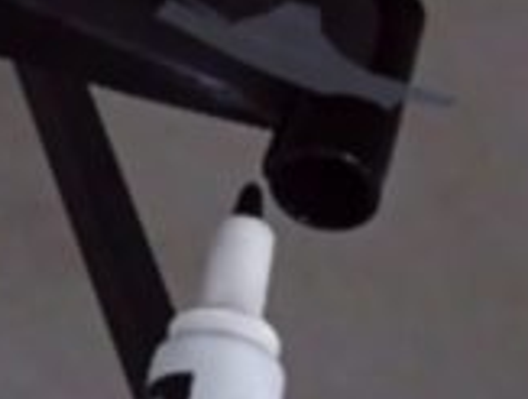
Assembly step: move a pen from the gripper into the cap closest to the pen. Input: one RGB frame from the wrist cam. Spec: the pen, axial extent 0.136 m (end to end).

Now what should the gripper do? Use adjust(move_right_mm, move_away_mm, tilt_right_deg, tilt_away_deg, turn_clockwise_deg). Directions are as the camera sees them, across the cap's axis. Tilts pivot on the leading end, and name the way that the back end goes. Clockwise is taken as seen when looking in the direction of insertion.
adjust(8.3, -0.3, -8, -4, 0)
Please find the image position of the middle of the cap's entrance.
x=322, y=191
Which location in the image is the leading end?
x=253, y=185
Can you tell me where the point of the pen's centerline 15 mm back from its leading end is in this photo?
x=234, y=283
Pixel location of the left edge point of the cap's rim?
x=278, y=175
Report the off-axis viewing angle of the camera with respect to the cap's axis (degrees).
46
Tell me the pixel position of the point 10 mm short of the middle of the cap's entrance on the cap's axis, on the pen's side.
x=303, y=248
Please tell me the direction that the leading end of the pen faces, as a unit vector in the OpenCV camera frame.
[0.18, -0.81, 0.56]
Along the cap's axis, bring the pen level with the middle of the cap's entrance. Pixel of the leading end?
x=259, y=170
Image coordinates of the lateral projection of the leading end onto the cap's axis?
x=317, y=206
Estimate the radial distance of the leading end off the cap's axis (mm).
8.3
